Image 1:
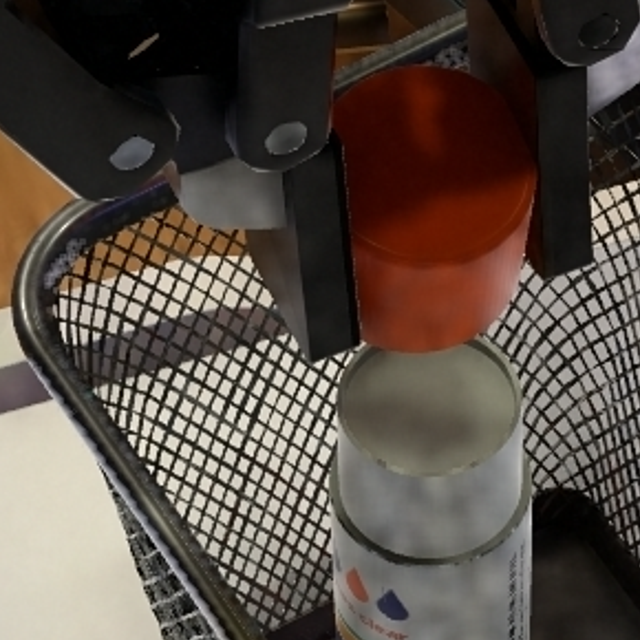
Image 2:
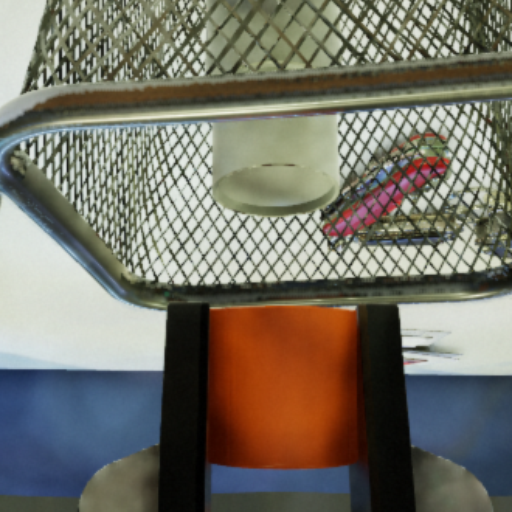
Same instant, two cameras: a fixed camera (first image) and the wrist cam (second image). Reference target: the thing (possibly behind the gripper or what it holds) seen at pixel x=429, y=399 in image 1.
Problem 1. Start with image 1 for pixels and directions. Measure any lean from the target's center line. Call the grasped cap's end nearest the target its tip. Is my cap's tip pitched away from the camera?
Yes.

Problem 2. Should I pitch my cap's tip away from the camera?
No.

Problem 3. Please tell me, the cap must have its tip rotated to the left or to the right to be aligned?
To the right.

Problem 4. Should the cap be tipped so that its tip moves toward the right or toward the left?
Its tip should move toward the right.

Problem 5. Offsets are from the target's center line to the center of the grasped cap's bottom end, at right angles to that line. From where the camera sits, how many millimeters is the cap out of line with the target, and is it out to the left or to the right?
1.8 mm, to the left

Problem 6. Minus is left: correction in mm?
1.8 mm

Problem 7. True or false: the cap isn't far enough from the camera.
False
